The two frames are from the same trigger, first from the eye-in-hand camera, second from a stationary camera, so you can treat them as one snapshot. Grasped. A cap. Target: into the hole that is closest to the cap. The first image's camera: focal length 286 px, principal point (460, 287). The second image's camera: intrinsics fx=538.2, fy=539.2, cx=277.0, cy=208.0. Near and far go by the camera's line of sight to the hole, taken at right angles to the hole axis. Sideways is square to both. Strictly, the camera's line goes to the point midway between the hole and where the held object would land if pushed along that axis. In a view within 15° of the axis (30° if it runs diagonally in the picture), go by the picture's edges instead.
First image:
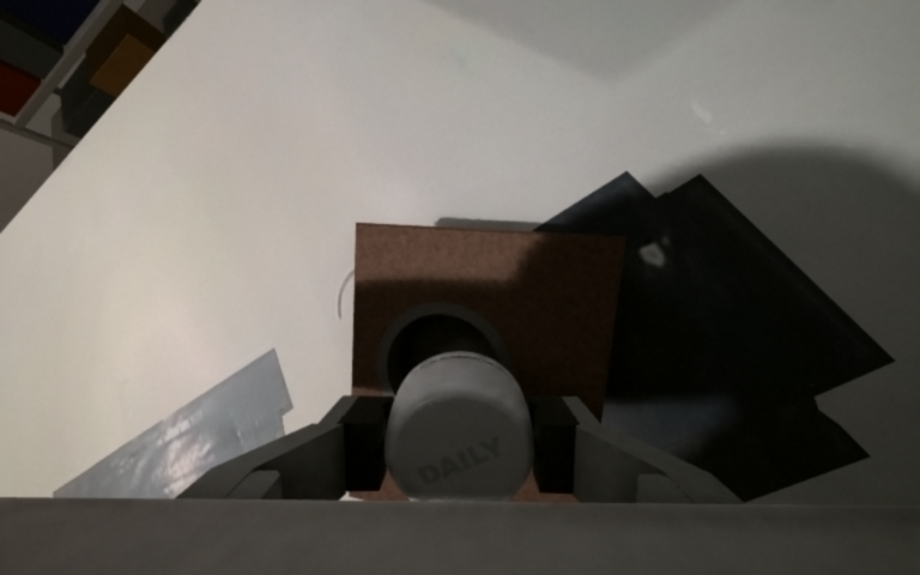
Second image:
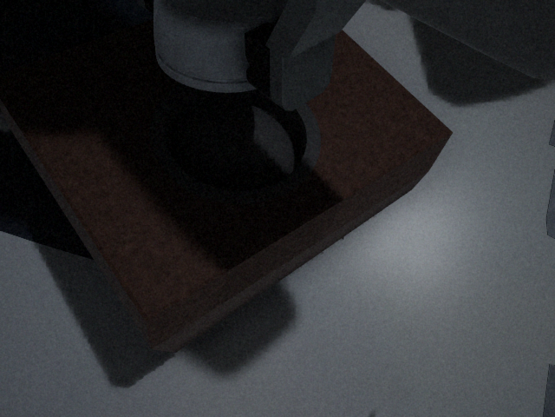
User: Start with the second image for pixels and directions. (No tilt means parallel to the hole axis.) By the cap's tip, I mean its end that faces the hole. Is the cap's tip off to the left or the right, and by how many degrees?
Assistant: The right, 3°
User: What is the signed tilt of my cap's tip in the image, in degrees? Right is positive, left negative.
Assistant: 3°
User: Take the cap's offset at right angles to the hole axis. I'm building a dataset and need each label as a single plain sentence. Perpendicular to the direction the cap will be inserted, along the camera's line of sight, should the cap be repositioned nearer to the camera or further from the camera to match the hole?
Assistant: It should be repositioned nearer to the camera.
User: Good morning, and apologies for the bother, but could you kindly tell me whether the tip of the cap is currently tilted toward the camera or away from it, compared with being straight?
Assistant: Toward
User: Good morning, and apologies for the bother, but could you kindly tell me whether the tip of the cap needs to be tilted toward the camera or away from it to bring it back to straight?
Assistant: Away
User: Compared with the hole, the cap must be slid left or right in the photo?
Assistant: Right
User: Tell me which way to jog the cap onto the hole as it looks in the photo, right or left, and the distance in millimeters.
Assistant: Right, 5.6 millimeters
